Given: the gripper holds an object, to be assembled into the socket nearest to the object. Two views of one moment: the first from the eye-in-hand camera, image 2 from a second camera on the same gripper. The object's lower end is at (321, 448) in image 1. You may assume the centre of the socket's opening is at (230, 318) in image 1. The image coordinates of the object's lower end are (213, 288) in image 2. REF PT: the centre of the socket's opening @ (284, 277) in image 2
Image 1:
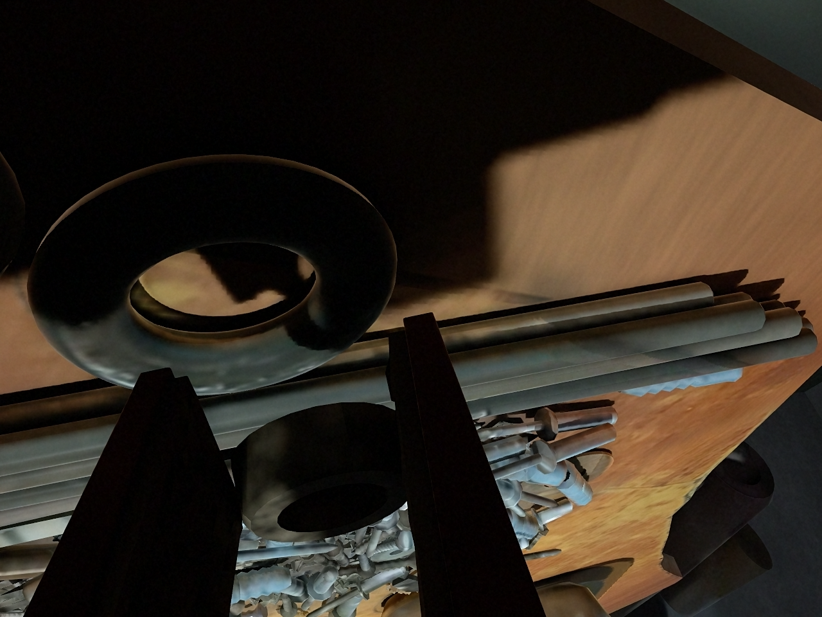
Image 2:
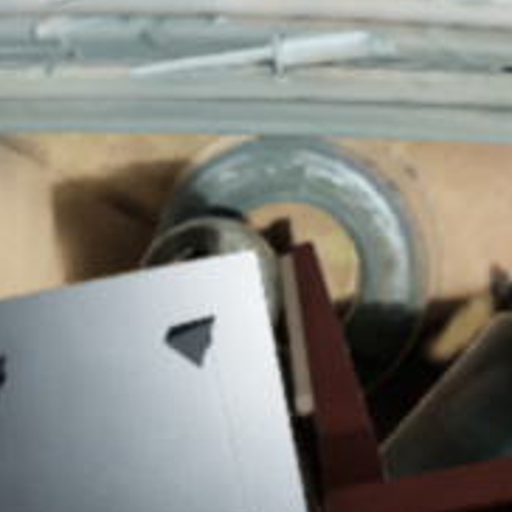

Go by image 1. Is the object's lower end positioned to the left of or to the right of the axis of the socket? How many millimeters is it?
Right, 8.8 mm
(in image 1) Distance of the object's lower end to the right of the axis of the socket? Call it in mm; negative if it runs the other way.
8.8
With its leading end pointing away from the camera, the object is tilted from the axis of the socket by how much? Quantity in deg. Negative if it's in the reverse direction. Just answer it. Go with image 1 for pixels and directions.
2
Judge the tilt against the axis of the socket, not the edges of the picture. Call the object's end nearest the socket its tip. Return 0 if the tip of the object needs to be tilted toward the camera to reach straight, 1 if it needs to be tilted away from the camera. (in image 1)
0
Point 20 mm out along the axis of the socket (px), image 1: (249, 444)
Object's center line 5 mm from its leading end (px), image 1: (328, 484)
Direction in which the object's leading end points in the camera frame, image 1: [-0.26, -0.79, 0.55]
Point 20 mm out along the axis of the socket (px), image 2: (270, 285)
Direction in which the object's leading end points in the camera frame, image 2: [0.14, -0.14, 0.98]
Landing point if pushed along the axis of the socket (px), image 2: (236, 279)
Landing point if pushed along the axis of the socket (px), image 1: (291, 306)
